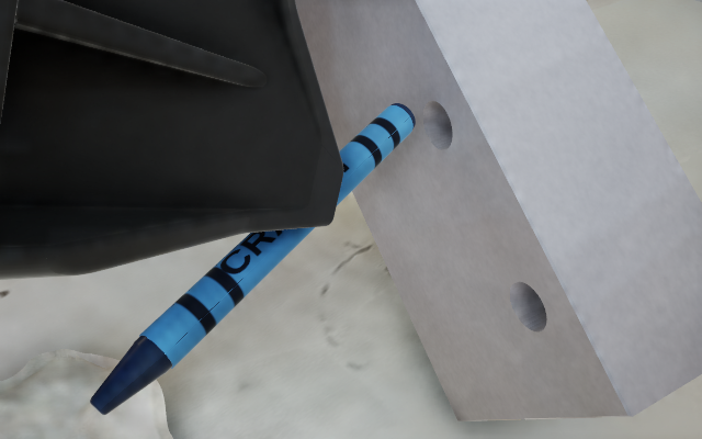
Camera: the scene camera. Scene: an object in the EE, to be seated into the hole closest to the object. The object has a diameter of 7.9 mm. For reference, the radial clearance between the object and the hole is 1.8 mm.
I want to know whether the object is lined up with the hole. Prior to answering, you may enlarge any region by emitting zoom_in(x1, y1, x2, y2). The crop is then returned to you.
zoom_in(270, 0, 480, 210)
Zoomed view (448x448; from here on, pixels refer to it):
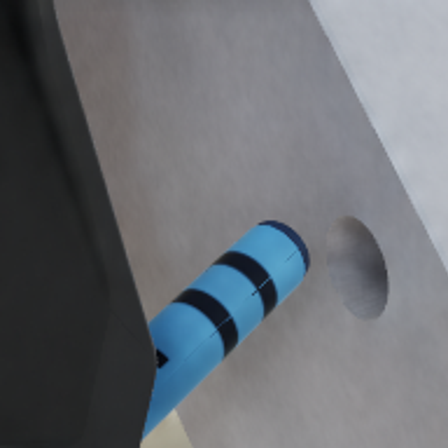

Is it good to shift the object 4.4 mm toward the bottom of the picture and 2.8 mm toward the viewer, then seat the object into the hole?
Not yet. Tilt the object's back end 20° toward the top of the picture and 15° away from the viewer, pivoting on its leading end. Then make that move, and push it straight in.
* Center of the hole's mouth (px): (356, 268)
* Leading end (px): (282, 248)
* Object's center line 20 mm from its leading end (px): (170, 356)
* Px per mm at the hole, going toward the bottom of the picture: 9.4
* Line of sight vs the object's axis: 49°
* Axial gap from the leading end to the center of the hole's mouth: 6.2 mm
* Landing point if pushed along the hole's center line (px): (331, 233)
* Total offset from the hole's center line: 5.3 mm
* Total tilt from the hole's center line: 25°
